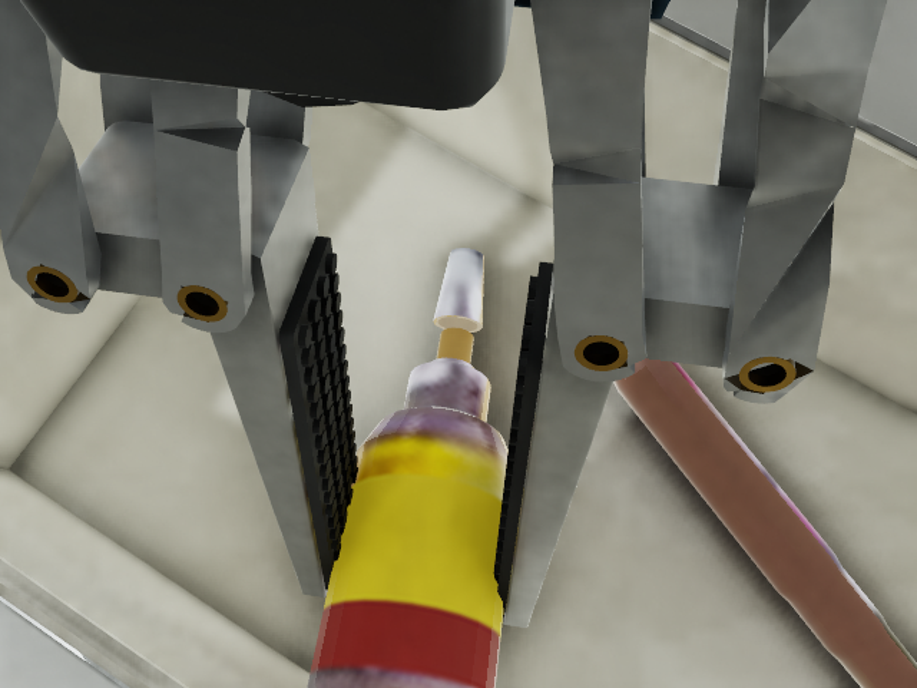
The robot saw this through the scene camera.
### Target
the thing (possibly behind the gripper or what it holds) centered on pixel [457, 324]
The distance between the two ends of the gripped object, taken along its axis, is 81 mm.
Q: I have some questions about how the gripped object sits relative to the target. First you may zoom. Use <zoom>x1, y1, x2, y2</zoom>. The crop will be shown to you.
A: <zoom>340, 280, 560, 500</zoom>
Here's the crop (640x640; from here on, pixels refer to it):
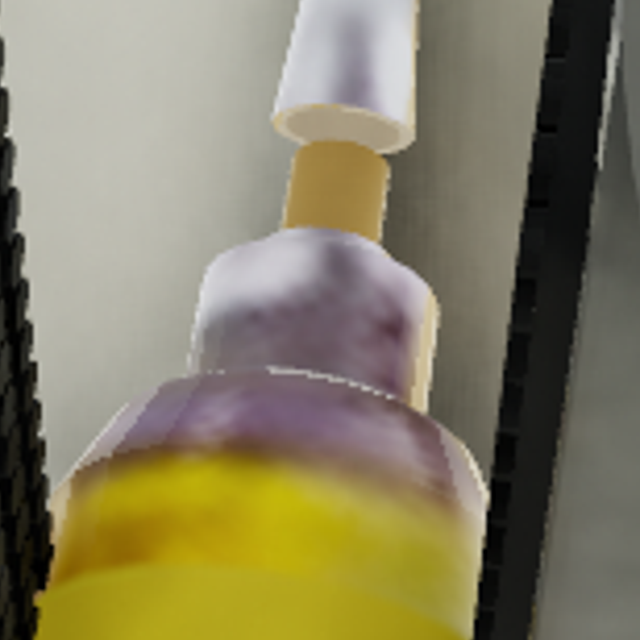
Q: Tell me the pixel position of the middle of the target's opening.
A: [342, 129]
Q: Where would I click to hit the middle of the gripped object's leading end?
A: [340, 166]
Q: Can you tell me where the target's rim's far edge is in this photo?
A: [340, 148]
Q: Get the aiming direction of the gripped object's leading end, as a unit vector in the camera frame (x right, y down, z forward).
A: [0.13, -0.84, 0.53]
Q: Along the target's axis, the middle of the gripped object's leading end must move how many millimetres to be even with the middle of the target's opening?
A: 1.6 mm
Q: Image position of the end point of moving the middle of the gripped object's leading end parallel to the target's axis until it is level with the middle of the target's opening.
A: [343, 147]
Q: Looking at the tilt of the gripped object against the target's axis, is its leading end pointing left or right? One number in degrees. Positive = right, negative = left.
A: 1
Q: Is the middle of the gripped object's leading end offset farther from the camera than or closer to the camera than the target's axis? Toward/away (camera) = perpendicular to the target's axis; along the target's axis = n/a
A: farther
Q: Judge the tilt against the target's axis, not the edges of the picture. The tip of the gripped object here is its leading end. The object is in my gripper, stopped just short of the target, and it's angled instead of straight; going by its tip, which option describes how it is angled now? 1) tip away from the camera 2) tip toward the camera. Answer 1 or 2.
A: 1
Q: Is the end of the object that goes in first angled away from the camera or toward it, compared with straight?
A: away
